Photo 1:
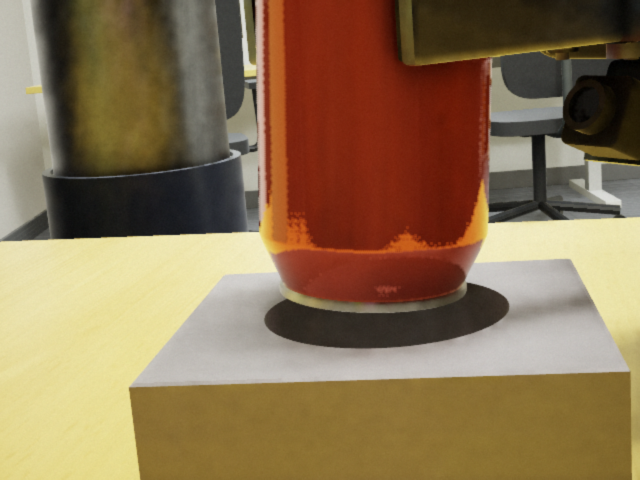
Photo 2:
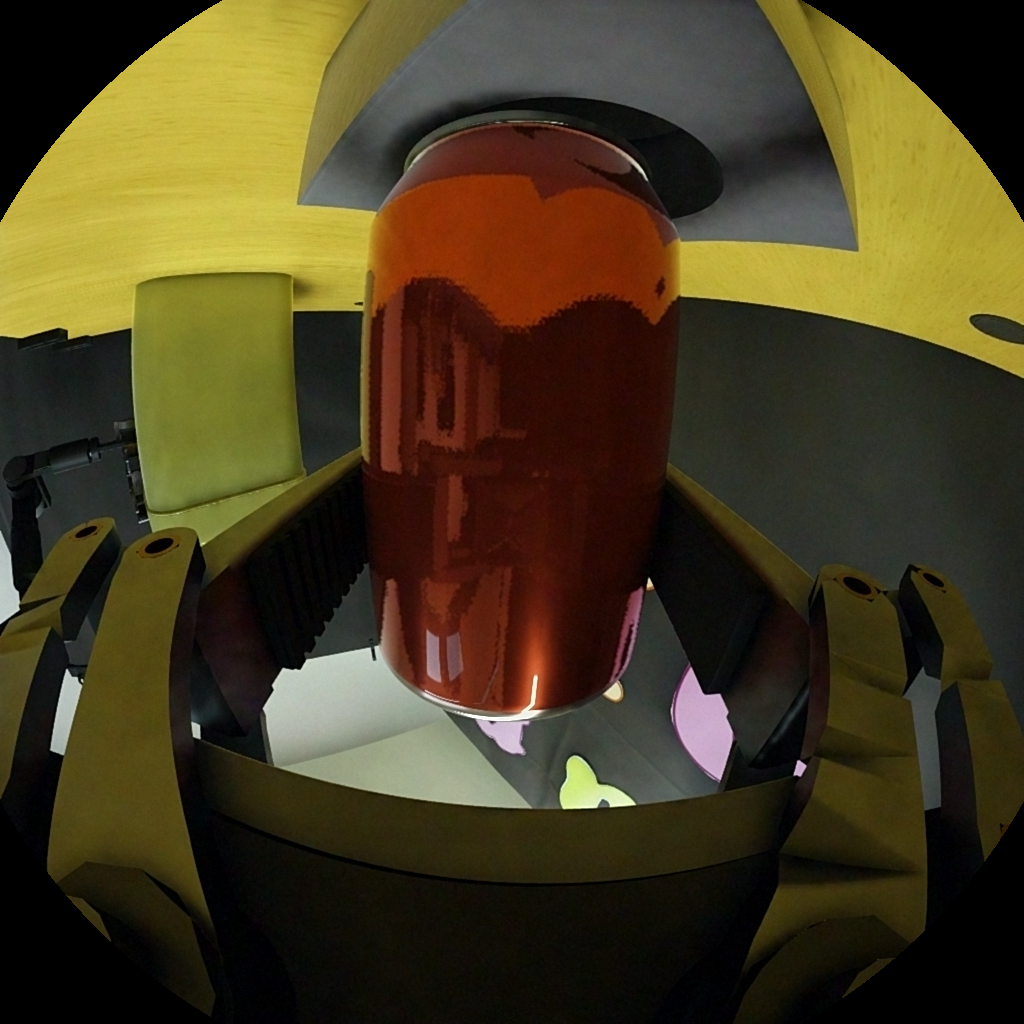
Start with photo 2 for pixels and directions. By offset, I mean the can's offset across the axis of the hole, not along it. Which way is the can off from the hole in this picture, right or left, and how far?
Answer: Left, 10.2 mm

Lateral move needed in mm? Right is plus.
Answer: 10.2 mm

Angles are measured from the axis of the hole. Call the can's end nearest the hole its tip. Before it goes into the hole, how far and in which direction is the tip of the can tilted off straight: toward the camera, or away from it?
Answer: 4° away from the camera

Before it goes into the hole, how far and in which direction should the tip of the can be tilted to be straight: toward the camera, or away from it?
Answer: 4° toward the camera

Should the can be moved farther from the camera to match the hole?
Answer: Yes

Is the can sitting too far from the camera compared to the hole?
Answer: No
